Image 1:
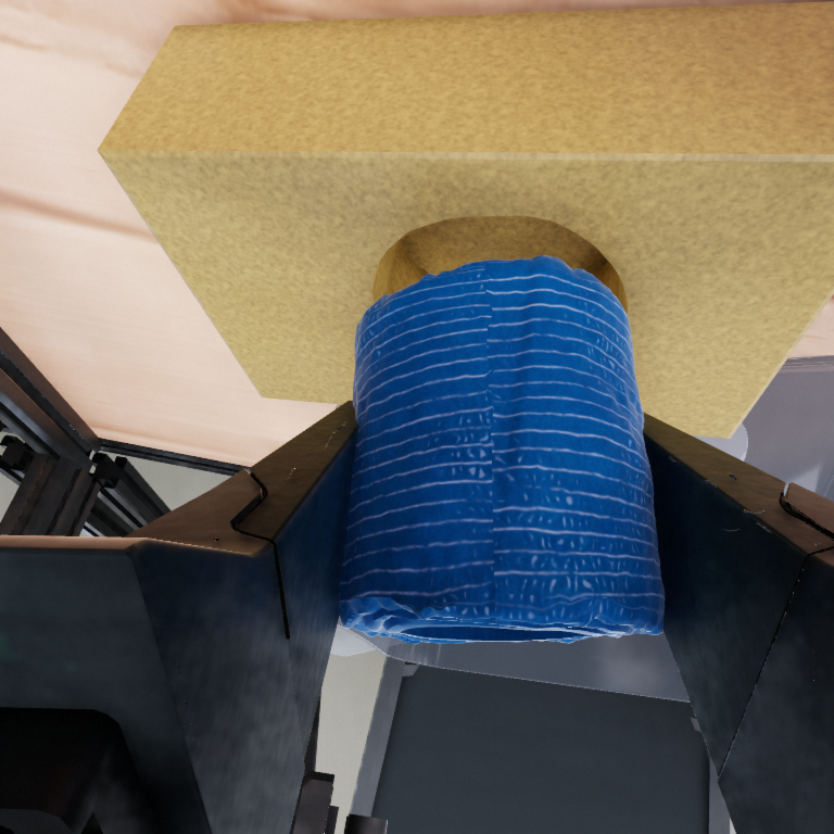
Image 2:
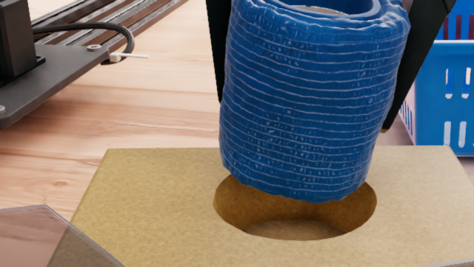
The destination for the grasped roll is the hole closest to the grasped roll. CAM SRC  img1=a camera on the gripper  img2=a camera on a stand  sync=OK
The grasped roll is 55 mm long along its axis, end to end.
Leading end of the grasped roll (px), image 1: (488, 328)
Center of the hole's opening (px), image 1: (493, 310)
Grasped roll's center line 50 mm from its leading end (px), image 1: (494, 605)
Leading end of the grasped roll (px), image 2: (293, 160)
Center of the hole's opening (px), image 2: (293, 195)
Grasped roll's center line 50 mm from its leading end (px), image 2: (318, 11)
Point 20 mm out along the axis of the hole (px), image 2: (294, 137)
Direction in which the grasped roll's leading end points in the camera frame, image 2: [-0.10, 0.86, 0.51]
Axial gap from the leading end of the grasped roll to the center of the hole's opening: 9.2 mm
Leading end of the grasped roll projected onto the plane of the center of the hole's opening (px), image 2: (292, 185)
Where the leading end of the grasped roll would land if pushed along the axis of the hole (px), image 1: (493, 290)
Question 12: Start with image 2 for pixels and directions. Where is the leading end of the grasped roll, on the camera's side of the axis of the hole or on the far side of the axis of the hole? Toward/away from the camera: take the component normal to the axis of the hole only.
Far side
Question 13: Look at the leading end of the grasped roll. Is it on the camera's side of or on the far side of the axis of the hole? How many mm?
Far side, 6.1 mm
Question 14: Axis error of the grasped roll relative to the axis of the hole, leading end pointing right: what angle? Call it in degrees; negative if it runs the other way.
-8
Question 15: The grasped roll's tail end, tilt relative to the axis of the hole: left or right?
Right
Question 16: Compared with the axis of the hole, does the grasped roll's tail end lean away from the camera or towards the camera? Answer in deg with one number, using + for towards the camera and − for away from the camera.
6
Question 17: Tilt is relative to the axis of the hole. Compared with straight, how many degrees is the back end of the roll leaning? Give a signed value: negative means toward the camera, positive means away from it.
-6°
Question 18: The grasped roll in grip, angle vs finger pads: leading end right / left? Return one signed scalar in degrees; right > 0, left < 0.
0
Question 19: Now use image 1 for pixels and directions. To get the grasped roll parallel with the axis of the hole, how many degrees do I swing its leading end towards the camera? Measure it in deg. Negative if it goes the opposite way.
-6
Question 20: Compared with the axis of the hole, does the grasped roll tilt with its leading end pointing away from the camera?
No
